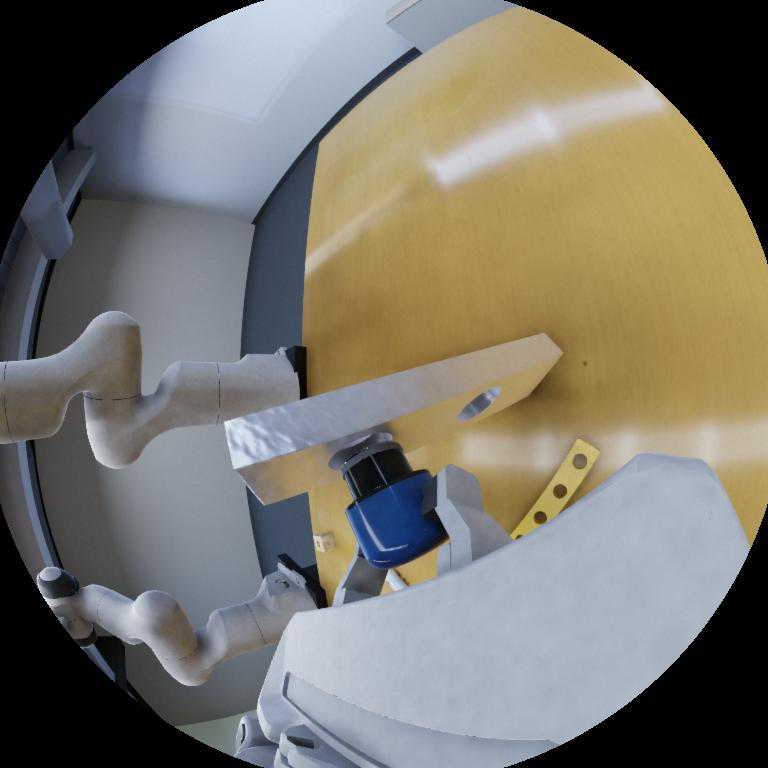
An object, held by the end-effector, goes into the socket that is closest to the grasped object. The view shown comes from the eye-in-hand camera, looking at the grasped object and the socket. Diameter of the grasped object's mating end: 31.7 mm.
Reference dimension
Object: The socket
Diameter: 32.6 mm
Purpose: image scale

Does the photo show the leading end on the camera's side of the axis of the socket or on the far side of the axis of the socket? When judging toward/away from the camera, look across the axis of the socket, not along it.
far side
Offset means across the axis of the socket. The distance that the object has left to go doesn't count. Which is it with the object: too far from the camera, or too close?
Too far from the camera, 4.8 mm.
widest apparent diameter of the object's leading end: 62 px
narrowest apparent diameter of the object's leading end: 21 px
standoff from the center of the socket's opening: 0.0022 m
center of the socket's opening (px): [361, 452]
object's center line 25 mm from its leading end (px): [393, 503]
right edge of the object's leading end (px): [397, 443]
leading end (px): [369, 457]
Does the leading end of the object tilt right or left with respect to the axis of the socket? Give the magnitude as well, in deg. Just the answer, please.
1 deg right
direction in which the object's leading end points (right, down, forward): [-0.44, -0.73, 0.52]
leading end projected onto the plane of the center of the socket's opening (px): [367, 453]
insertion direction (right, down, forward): [-0.45, -0.74, 0.50]
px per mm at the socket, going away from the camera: 0.7
